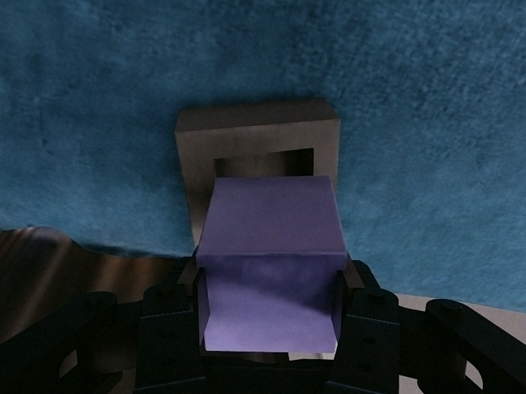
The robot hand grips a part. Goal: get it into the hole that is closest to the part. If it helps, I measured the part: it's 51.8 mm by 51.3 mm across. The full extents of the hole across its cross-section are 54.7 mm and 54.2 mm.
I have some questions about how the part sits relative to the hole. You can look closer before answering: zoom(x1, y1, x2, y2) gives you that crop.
zoom(120, 60, 390, 330)
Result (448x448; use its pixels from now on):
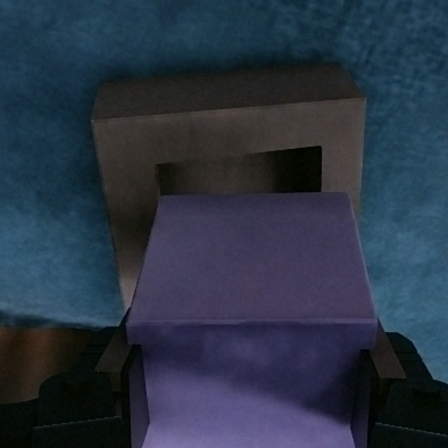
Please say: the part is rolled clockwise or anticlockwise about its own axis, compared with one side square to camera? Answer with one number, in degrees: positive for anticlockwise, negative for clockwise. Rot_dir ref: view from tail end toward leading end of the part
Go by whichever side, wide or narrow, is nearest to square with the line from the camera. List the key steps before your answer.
Across its leading end, its midline runs from (163, 269) to (342, 270)
Square to the camera, that would run from (162, 266) to (342, 272)
So it's rolled about 2° anticlockwise
=> 2
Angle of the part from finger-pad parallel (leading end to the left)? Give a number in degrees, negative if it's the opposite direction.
0
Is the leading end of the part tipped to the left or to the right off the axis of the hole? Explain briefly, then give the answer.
Leading end at (252, 269)
50 mm back along its center line: (248, 404)
If it were straight, that would be at (279, 400)
The difference has a component of 31.7 px to the left
At about 4.56 px/mm, that's 31.7 / 4.56 = 7.0 mm
Its tail end leans asin(7.0 / 50) = 8° that way, so its leading end points to the right
=> Right
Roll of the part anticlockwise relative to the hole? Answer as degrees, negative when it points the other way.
-2
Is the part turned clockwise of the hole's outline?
Yes.
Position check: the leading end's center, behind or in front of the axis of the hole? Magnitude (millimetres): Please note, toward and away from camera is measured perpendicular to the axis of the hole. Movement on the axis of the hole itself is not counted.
In front, 5.9 mm
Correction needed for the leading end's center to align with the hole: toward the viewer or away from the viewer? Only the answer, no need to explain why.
Away
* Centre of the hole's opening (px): (240, 227)
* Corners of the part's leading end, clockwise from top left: (155, 190), (349, 191), (336, 339), (169, 337)
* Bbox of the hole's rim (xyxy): [149, 146, 322, 301]
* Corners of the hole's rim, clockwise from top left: (149, 161), (322, 146), (319, 285), (167, 301)
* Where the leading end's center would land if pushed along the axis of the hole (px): (240, 212)
